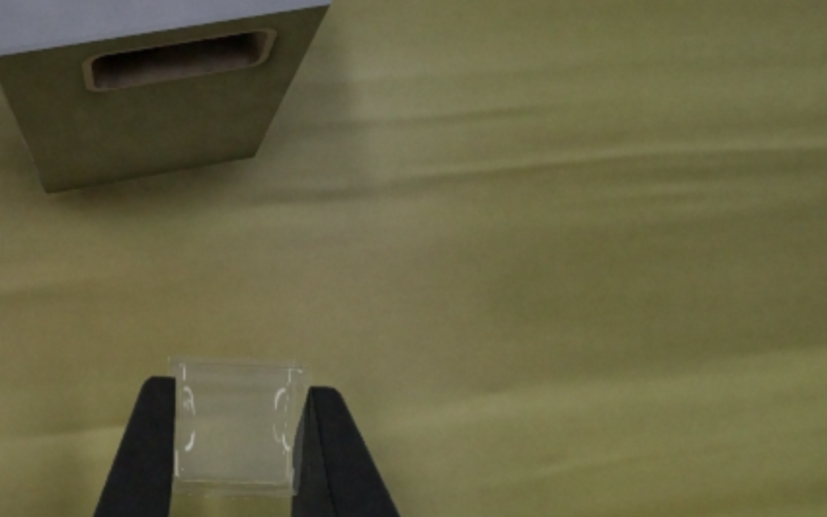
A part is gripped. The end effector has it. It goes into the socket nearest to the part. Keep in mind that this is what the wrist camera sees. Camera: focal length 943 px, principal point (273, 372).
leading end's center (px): (239, 360)
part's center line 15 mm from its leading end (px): (232, 484)
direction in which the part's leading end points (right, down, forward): [0.06, -0.99, -0.14]
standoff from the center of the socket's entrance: 35.8 mm
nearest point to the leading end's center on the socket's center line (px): (243, 360)
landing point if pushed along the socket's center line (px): (176, 64)
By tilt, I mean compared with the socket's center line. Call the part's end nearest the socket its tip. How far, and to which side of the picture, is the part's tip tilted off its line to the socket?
15° to the right
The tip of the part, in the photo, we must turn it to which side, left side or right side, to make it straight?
left
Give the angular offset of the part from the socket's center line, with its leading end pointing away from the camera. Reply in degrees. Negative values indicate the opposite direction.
-8
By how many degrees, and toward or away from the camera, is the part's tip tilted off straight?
8 degrees, toward the camera.
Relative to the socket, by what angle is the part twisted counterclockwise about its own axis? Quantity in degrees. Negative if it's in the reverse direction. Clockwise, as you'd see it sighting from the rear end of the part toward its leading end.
+3
